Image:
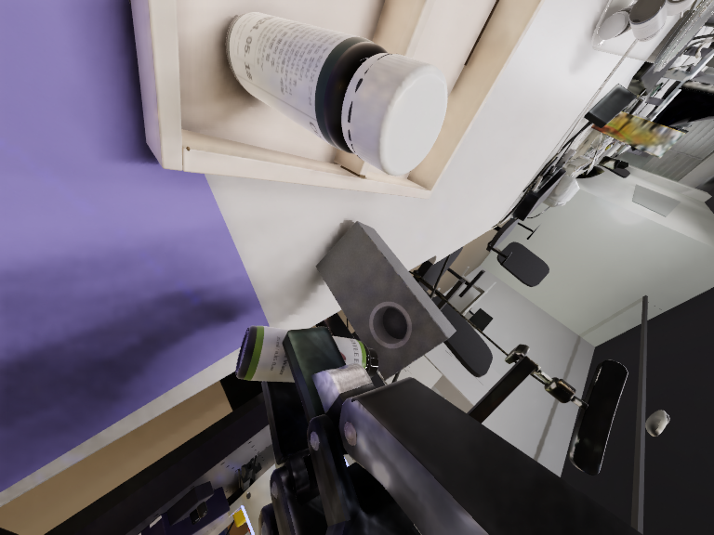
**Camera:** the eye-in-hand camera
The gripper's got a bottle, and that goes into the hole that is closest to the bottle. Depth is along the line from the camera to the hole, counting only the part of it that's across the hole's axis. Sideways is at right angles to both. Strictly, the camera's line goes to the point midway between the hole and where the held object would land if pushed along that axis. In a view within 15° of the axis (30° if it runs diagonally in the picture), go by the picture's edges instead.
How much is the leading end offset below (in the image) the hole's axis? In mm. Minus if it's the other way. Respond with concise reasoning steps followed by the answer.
Leading end at (370, 362), hole at (389, 324)
Gap along the axis ≈ 28.9 mm
Pushed straight in, it lands at (390, 350)
Its miss has a component of 24.1 px toward the bottom of the picture
Scale that way ≈ 1.51 px/mm
Offset = 24.1 / 1.51 = 16.0 mm
Final answer: 16.0
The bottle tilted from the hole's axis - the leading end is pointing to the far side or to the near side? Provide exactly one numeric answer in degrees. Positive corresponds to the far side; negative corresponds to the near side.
-19
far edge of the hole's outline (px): (374, 331)
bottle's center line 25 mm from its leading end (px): (332, 359)
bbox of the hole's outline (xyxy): [373, 306, 407, 343]
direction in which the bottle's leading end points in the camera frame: [0.85, 0.27, 0.46]
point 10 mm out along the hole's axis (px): (383, 326)
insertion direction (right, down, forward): [0.53, 0.07, 0.84]
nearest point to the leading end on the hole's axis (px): (369, 331)
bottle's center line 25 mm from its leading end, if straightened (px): (345, 376)
